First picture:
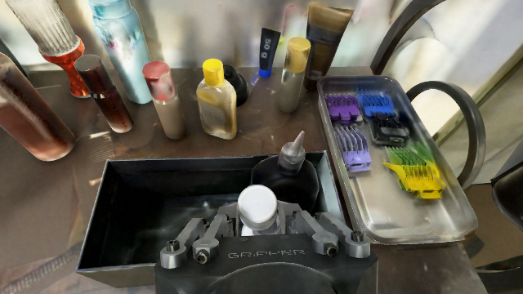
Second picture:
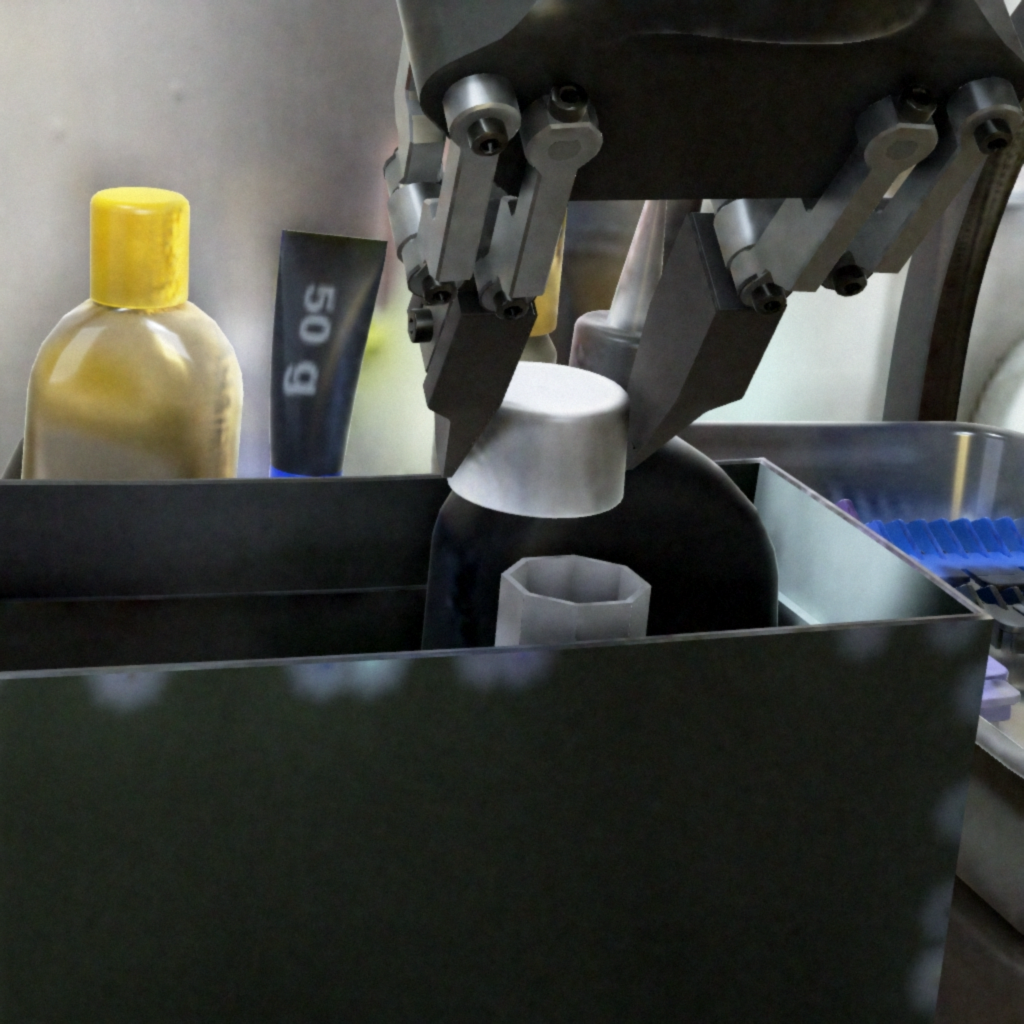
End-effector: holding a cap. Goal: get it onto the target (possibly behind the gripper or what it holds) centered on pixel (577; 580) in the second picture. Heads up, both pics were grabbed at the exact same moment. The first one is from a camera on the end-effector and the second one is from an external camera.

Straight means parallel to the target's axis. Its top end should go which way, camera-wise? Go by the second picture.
Away from the camera.
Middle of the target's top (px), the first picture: (266, 221)
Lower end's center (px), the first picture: (257, 211)
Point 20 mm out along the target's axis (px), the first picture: (268, 212)
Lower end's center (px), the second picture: (535, 487)
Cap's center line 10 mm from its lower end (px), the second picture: (540, 435)
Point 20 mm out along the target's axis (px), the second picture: (588, 476)
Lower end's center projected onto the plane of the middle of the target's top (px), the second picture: (527, 576)
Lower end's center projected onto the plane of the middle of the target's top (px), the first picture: (256, 218)
